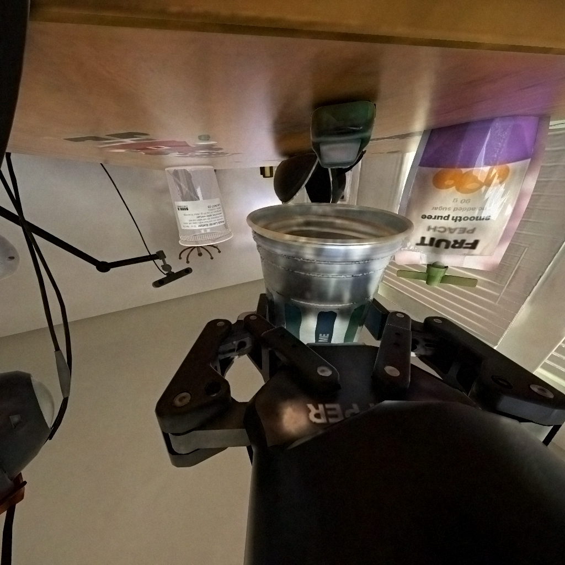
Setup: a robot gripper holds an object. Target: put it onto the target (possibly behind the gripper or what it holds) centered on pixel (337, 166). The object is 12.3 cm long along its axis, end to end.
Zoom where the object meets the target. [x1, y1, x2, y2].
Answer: [160, 30, 460, 330]
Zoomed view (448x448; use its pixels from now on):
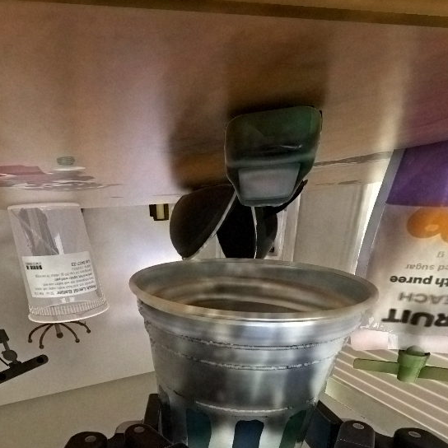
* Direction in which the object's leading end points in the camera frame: [0.00, -0.86, -0.51]
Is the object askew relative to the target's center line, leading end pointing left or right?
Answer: Right
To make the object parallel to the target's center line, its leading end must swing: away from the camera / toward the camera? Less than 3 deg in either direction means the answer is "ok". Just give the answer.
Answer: ok
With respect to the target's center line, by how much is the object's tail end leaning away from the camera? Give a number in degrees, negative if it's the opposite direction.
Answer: +1
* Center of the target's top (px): (264, 204)
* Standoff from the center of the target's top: 2.51 cm
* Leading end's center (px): (246, 276)
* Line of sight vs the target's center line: 89 deg
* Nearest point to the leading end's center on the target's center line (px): (259, 275)
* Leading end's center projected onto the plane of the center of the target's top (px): (249, 205)
